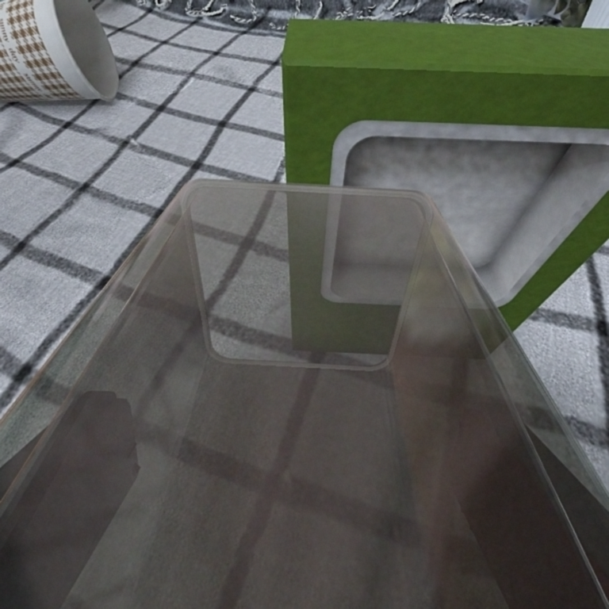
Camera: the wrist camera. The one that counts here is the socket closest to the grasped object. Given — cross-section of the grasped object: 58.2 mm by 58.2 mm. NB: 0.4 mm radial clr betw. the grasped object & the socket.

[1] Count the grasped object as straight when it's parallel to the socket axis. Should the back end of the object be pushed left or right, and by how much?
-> Left, 5°

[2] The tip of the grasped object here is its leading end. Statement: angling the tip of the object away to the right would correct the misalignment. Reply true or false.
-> true

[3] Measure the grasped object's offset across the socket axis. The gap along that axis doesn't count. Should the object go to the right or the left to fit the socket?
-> It should go to the right.

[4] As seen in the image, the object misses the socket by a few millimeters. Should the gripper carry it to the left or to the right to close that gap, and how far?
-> To the right, 38.5 mm

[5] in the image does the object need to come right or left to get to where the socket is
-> right

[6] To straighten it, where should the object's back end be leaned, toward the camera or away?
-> It should be leaned away from the camera.

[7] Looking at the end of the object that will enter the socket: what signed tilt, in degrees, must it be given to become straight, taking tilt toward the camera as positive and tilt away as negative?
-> 18°

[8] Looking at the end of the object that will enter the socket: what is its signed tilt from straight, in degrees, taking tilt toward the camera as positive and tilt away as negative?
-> -18°
